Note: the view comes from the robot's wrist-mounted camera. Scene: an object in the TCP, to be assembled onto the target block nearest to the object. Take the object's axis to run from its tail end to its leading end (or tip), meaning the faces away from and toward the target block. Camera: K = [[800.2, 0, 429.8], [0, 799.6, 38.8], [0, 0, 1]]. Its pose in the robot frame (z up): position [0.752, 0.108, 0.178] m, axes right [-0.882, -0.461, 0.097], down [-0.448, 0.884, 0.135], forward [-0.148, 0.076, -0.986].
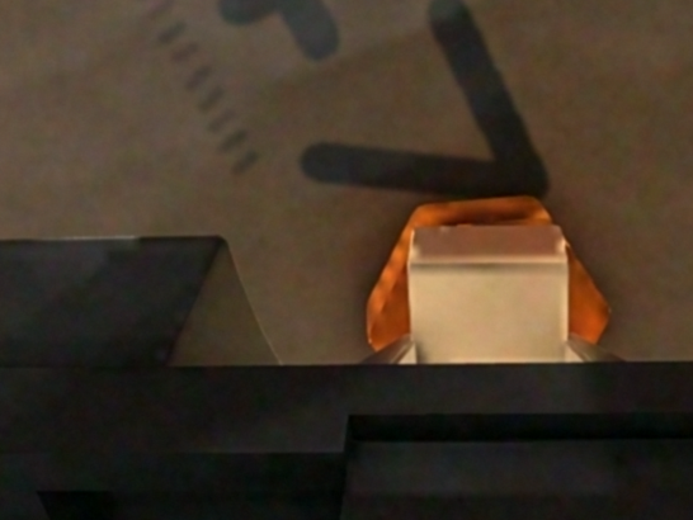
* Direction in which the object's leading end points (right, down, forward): [0.05, -0.23, 0.97]
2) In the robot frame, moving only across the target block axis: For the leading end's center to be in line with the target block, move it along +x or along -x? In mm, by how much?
2.0 mm -x
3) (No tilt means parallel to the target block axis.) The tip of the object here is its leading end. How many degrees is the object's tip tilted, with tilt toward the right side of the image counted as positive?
9.8°
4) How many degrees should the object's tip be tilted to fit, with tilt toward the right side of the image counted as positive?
-9.8°
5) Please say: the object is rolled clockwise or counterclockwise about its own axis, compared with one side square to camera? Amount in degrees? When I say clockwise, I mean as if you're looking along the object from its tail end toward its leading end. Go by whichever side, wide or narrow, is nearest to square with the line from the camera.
0.6° clockwise
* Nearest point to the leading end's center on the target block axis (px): [500, 353]
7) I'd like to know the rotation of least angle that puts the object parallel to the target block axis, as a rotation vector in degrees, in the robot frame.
[9, -5, 0]
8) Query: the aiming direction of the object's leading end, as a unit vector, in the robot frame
[-0.08, -0.15, -0.98]
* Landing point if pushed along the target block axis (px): [480, 327]
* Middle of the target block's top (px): [491, 326]
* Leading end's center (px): [489, 353]
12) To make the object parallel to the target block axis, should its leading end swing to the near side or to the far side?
Far side
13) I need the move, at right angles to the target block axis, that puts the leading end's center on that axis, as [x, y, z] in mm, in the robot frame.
[-2.0, -1.1, 0.0]
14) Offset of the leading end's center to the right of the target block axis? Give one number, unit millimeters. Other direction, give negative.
-2.2
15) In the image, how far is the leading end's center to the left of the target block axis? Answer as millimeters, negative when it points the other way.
2.2
